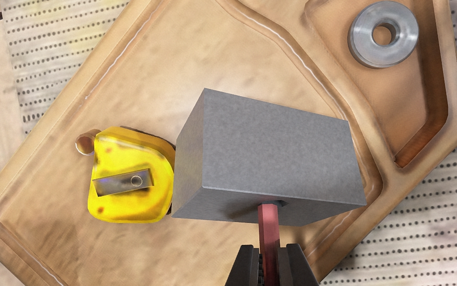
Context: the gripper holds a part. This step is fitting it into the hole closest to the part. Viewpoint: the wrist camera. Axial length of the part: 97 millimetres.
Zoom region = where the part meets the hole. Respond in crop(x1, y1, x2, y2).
crop(210, 156, 340, 286)
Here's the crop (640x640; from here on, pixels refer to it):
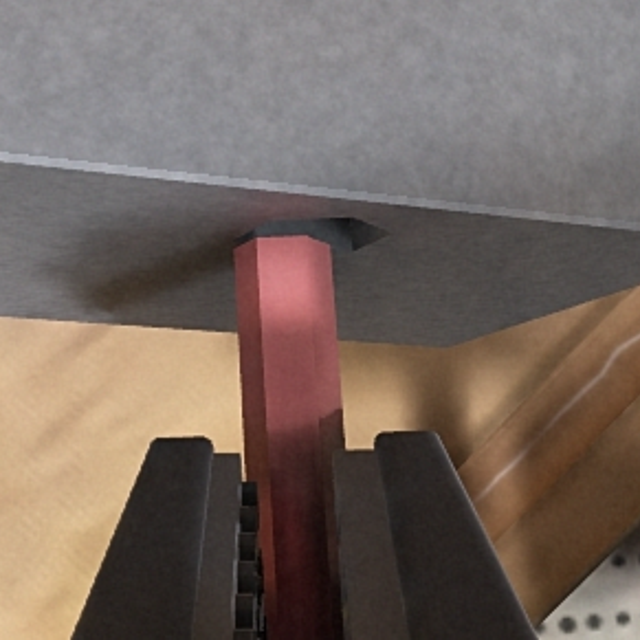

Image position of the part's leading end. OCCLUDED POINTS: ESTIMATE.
[281, 246]

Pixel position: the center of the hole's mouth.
[312, 236]

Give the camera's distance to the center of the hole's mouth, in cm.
12.3 cm

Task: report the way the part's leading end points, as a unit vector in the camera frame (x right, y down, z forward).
[-0.01, -0.90, 0.43]

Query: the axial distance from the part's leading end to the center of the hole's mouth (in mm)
1.3 mm

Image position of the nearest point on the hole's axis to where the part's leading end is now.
[313, 252]

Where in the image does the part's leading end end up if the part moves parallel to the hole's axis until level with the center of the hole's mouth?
[280, 231]
